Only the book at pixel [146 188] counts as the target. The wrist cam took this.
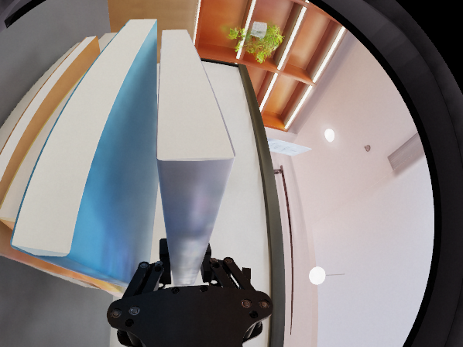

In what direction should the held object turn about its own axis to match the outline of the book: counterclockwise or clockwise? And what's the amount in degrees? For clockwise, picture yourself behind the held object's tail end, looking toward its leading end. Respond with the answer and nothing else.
counterclockwise, 7 degrees

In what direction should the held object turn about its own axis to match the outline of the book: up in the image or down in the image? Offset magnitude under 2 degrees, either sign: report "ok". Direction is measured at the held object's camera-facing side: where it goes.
down

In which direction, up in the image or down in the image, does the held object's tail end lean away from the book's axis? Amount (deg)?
up, 7 degrees

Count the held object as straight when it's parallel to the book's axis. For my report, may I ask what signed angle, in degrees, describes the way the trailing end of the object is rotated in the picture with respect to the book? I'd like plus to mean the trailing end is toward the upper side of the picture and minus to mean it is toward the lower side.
+7°

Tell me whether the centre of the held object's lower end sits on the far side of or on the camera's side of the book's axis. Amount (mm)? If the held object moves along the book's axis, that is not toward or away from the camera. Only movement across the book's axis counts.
Unclear from this view: somewhere between 9.0 mm to the camera's side and 19.0 mm to the far side. A closer look or another angle would help.

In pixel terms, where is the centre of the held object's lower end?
(167, 179)

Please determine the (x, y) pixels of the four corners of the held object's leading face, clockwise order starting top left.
(162, 29), (169, 182), (174, 294), (155, 160)

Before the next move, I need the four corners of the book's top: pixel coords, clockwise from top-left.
(157, 17), (159, 178), (147, 291), (68, 257)

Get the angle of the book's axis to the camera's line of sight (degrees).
83 degrees

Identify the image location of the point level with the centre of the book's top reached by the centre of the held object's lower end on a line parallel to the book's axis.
(148, 178)
